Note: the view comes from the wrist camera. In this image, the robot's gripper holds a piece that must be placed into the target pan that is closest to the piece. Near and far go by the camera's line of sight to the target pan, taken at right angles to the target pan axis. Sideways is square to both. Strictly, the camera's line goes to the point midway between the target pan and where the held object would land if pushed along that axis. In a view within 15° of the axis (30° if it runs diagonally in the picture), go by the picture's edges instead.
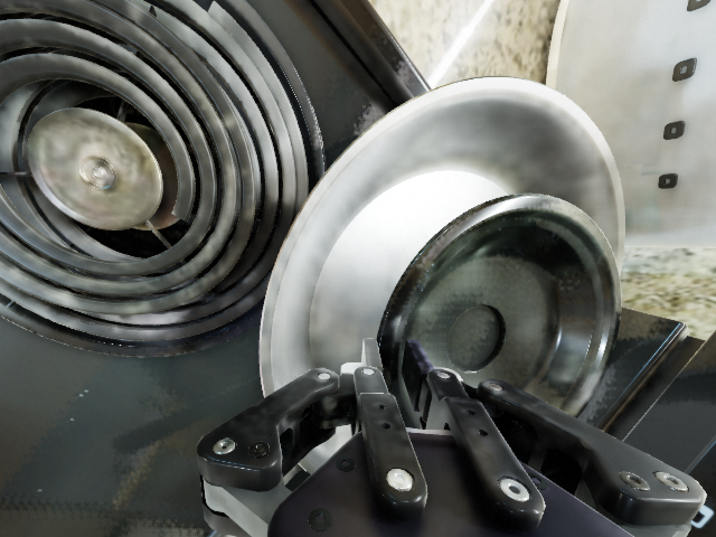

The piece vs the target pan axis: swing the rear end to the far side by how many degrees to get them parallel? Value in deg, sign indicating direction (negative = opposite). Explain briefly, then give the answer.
If it were straight, the piece would be seen about 52° from end-on
It's seen about 45° from end-on
Its rear end leans 52 - 45 = 7° to the near side, so its leading end points to the far side
Final answer: 7
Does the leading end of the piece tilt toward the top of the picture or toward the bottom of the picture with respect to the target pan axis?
Down
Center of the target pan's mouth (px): [471, 333]
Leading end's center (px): [472, 337]
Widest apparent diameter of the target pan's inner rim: 434 px
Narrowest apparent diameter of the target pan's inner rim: 309 px
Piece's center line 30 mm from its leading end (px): [505, 351]
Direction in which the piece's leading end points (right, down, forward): [-0.25, -0.25, 0.93]
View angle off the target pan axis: 51°
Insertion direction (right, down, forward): [-0.34, -0.33, 0.88]
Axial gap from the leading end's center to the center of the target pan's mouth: 4.0 mm
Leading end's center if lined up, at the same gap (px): [475, 335]
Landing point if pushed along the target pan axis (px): [468, 335]
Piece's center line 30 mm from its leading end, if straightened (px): [507, 355]
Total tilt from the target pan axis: 8°
